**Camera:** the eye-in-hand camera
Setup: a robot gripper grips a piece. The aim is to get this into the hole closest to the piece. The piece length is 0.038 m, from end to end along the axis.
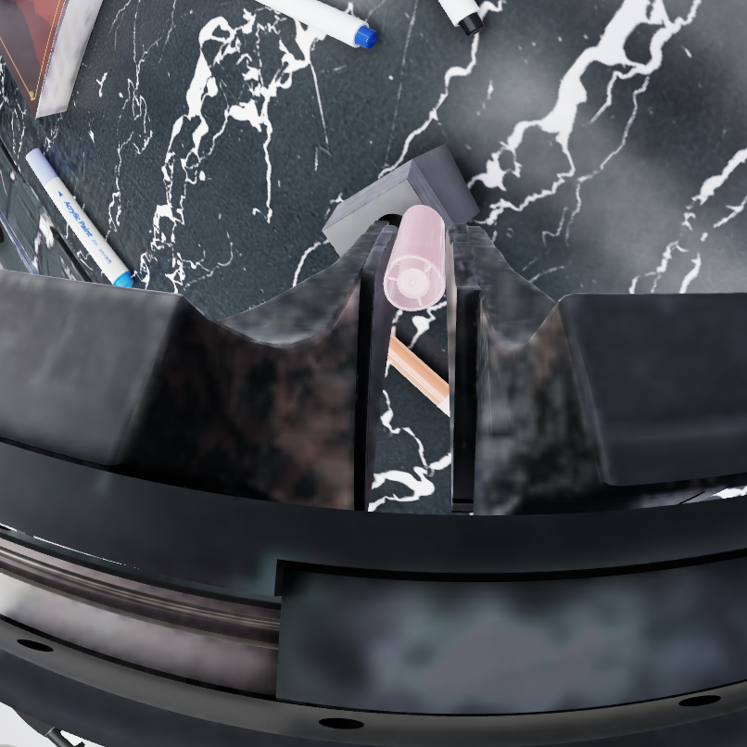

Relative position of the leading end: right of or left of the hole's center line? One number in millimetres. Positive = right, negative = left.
+7

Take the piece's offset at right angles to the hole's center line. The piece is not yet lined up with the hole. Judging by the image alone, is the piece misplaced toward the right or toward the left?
Toward the right

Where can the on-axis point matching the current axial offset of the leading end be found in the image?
(394, 241)

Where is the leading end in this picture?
(422, 226)

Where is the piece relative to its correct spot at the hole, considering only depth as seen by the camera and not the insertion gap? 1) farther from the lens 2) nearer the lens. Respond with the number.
2

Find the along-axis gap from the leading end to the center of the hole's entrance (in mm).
3

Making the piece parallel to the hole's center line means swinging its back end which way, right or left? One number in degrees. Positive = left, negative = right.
-1

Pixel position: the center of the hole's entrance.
(394, 238)

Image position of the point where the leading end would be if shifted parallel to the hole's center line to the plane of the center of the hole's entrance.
(422, 223)
